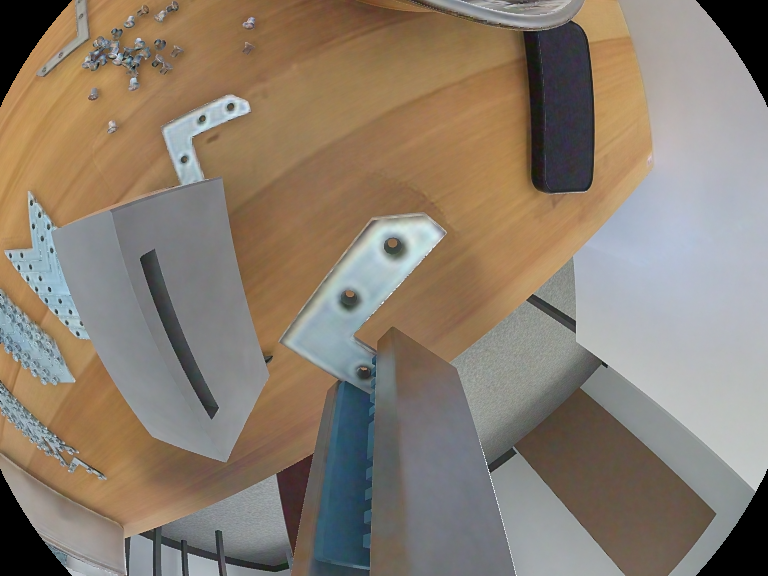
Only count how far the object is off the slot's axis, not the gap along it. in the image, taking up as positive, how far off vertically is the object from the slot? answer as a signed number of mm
+4.4 mm

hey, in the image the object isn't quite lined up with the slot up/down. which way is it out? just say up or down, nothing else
up

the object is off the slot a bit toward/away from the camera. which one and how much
away, 6.8 mm

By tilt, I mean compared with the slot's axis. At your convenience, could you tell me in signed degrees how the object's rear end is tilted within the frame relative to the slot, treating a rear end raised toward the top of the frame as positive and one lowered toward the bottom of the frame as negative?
+5°
